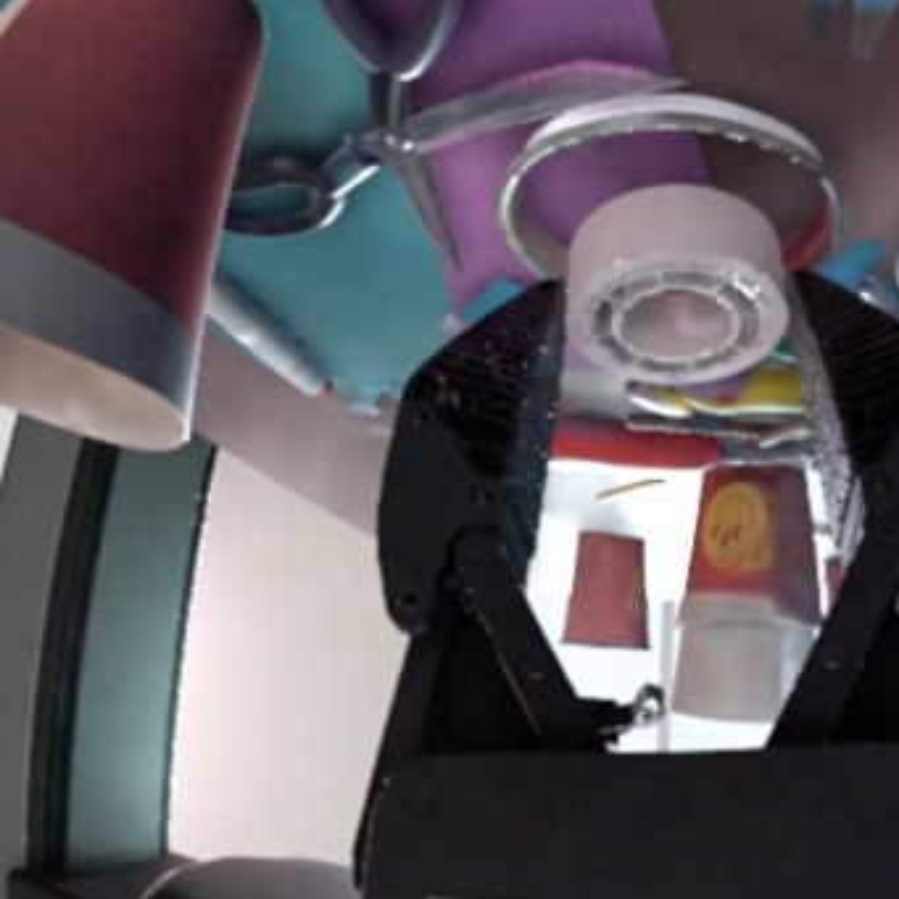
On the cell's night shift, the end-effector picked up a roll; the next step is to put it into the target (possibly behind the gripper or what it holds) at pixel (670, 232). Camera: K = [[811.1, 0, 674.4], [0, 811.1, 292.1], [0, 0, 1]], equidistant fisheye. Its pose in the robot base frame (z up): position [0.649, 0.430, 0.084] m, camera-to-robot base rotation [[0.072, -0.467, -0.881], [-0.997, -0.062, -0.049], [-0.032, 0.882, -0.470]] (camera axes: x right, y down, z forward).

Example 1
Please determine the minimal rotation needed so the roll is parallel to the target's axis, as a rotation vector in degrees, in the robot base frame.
[-2, -11, 0]
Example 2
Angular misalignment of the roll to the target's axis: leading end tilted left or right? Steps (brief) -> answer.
Leading end at (675, 259)
20 mm back along its center line: (677, 324)
If it were straight, that would be at (672, 332)
The difference has a component of 4.3 px right
At about 4.26 px/mm, that's 4.3 / 4.26 = 1.0 mm
Its tail end leans asin(1.0 / 20) = 3° that way, so its leading end points left
Final answer: left
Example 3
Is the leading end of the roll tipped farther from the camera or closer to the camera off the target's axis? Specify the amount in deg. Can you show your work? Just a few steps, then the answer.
If it were straight, the roll would be seen about 60° from end-on
It's seen about 49° from end-on
Its tail end leans 60 - 49 = 11° closer to the camera, so its leading end points farther from the camera
Final answer: farther, 11°
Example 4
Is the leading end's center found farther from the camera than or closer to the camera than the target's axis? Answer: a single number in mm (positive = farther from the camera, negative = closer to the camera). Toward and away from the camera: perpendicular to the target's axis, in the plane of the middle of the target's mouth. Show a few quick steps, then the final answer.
Leading end at (675, 259), target at (670, 232)
Gap along the axis ≈ 5.6 mm
Pushed straight in, it lands at (675, 240)
Its miss has a component of 8.2 px farther from the camera
Scale that way ≈ 2.12 px/mm
Offset = 8.2 / 2.12 = 3.9 mm
Final answer: 3.9
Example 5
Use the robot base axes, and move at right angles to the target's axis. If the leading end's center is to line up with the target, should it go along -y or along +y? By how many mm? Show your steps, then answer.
Move right ≈ -1.4 mm, along [0.05, -1.00, 0.00]
Move farther from the camera ≈ -3.9 mm, along [-1.00, -0.05, 0.00]
y: -1.4 × -1.0 + -3.9 × -0.05 = 1.6 mm
Final answer: +y, 1.6 mm
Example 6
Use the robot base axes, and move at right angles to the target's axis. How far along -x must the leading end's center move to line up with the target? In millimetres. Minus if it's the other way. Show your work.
Move right ≈ -1.4 mm, along [0.05, -1.00, 0.00]
Move farther from the camera ≈ -3.9 mm, along [-1.00, -0.05, 0.00]
x: -1.4 × 0.05 + -3.9 × -1.0 = 3.8 mm
Final answer: -3.8
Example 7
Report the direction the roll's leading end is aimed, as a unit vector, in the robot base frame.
[-0.19, 0.04, -0.98]
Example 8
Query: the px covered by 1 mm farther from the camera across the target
2.2
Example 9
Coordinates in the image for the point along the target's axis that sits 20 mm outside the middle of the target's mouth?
(667, 303)
